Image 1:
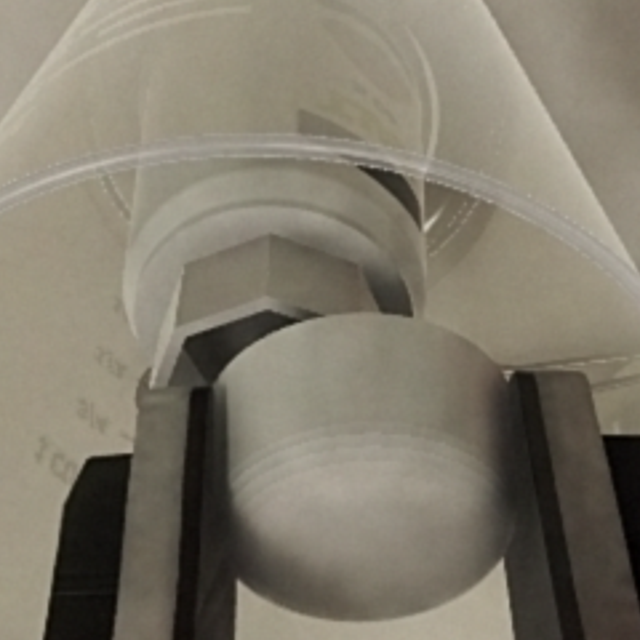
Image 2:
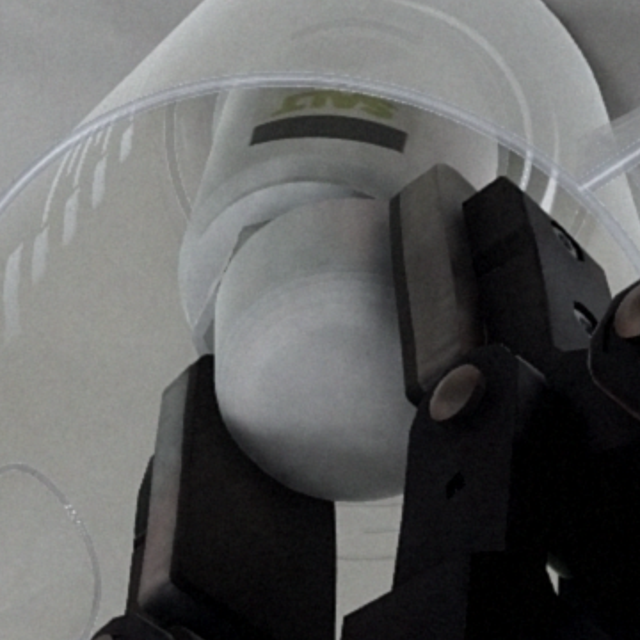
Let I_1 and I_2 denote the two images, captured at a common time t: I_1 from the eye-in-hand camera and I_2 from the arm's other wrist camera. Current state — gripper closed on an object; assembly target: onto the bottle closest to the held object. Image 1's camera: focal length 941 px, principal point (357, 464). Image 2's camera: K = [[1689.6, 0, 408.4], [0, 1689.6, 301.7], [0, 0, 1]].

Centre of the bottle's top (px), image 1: (271, 398)
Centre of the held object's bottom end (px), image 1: (359, 431)
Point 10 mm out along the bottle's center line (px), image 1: (268, 465)
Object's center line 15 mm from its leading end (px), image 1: (365, 550)
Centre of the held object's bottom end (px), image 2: (358, 327)
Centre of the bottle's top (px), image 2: (302, 349)
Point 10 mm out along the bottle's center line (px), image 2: (290, 392)
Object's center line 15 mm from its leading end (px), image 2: (350, 400)
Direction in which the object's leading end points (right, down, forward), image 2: [0.03, -0.50, 0.87]
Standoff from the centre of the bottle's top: 5.1 mm
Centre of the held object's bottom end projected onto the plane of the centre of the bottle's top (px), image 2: (362, 306)
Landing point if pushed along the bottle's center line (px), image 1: (358, 398)
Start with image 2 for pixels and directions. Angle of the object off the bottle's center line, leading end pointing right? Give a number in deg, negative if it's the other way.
-3
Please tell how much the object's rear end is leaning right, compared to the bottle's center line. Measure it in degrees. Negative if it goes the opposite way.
3
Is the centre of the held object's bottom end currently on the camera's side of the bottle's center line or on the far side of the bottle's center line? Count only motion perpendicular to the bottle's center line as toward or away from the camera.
Camera's side
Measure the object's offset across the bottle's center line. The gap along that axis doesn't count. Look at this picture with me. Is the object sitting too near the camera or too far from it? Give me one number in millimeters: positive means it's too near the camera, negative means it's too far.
+7.4 mm
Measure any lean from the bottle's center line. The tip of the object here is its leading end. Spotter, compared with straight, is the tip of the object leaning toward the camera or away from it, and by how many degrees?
Toward the camera, 2°
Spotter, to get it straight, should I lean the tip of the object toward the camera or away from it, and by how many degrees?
Away from the camera, 2°
